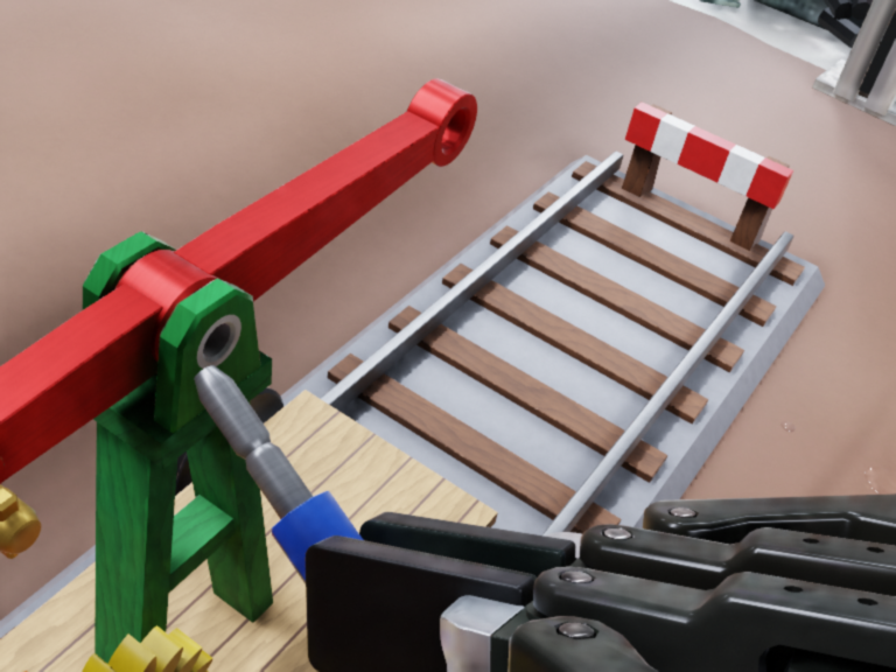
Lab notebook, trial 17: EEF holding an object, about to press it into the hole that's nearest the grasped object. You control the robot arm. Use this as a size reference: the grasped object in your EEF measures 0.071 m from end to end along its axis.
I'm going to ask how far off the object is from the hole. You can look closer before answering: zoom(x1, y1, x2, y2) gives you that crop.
zoom(70, 220, 340, 490)
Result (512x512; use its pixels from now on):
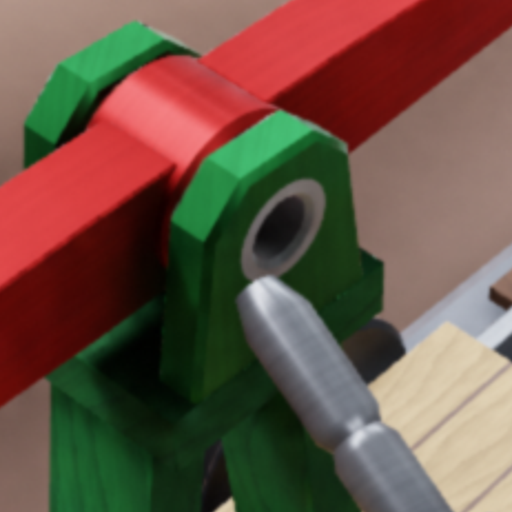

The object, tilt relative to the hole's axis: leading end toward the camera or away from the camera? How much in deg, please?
10 degrees toward

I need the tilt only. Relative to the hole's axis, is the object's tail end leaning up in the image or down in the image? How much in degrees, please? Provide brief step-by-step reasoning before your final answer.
Leading end at [255, 289]
20 mm back along its center line: [369, 455]
If it were straight, that would be at [412, 393]
The difference has a component of 76.9 px down in the image
At about 10.75 px/mm, that's 76.9 / 10.75 = 7.2 mm
Its tail end leans asin(7.2 / 20) = 21° that way, so its leading end points up in the image
=> 21 degrees down

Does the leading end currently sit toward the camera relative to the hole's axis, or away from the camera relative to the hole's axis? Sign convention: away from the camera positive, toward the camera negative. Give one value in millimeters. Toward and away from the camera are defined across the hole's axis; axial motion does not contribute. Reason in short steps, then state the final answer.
Leading end at [255, 289], hole at [282, 230]
Gap along the axis ≈ 4.6 mm
Pushed straight in, it lands at [221, 266]
Its miss has a component of 29.8 px toward the camera
Scale that way ≈ 5.15 px/mm
Offset = 29.8 / 5.15 = 5.8 mm
=> -5.8
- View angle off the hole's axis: 60 degrees
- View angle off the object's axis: 72 degrees
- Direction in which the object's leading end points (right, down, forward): [-0.59, -0.78, 0.21]
